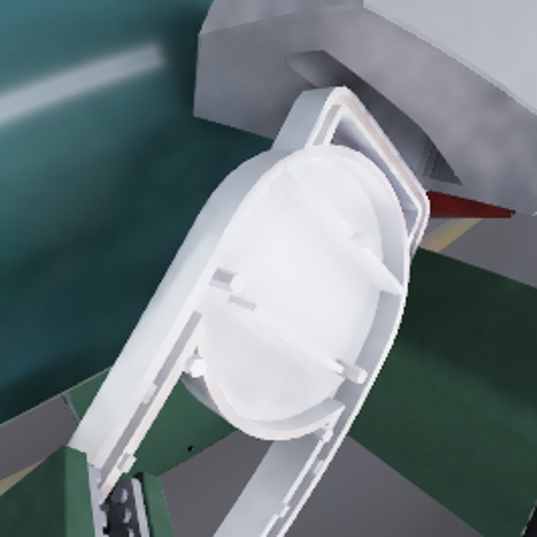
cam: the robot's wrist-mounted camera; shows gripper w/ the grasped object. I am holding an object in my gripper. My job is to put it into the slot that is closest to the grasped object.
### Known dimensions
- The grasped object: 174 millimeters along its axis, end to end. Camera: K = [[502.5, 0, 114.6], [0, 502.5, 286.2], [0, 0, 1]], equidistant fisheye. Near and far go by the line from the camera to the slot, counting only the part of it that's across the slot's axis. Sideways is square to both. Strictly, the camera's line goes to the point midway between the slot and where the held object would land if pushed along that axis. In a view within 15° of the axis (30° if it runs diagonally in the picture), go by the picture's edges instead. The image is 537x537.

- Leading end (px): [376, 146]
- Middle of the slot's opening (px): [390, 125]
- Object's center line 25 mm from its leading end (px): [337, 236]
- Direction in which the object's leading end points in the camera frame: [0.49, -0.87, 0.03]
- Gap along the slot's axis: 6.4 mm
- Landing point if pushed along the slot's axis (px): [384, 122]

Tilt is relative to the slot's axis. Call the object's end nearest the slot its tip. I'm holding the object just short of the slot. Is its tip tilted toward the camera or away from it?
Away from the camera.

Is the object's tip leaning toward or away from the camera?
It's leaning away from the camera.

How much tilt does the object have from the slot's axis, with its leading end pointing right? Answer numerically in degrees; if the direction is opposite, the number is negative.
+3
